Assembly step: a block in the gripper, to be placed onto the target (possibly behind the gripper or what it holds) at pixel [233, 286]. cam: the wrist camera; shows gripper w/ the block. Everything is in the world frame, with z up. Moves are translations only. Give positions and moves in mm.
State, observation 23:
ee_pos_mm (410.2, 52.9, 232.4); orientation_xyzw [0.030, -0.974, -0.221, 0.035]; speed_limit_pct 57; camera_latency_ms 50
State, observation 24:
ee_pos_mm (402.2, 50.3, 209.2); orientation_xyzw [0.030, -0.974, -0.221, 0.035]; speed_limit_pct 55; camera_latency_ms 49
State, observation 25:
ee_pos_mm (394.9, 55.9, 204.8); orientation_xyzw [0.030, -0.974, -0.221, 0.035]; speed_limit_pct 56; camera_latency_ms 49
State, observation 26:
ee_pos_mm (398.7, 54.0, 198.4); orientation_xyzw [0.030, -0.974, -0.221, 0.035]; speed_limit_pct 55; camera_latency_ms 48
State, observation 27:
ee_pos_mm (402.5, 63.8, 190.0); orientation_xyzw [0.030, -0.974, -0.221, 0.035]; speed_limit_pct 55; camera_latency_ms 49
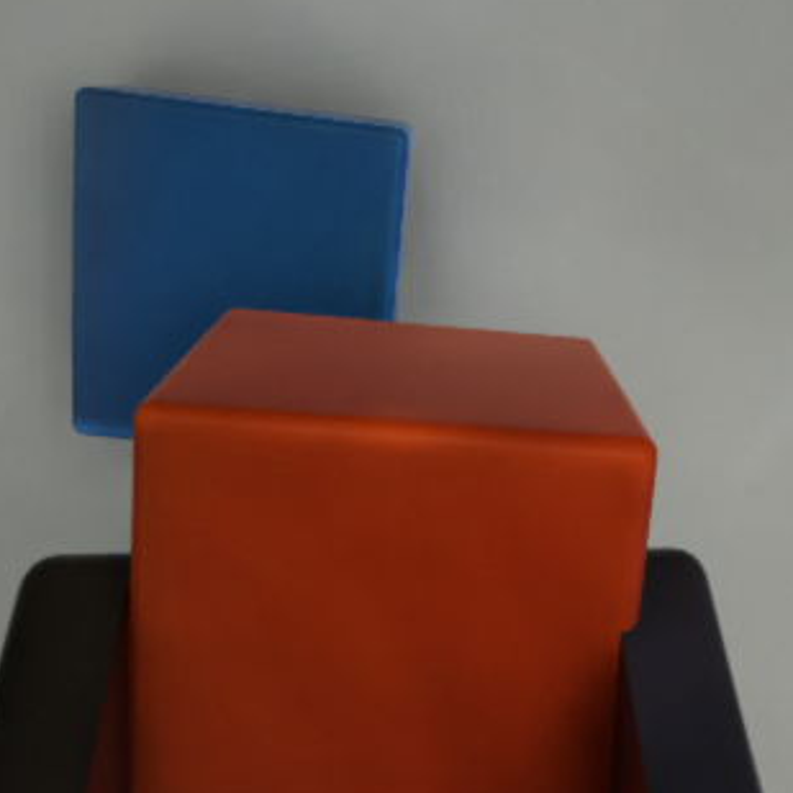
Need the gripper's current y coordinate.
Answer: 63.8
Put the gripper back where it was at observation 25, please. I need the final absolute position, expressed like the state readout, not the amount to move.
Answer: (394.9, 55.9, 204.8)
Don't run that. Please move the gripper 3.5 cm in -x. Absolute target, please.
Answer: (367.5, 63.8, 190.0)
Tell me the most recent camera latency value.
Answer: 49 ms
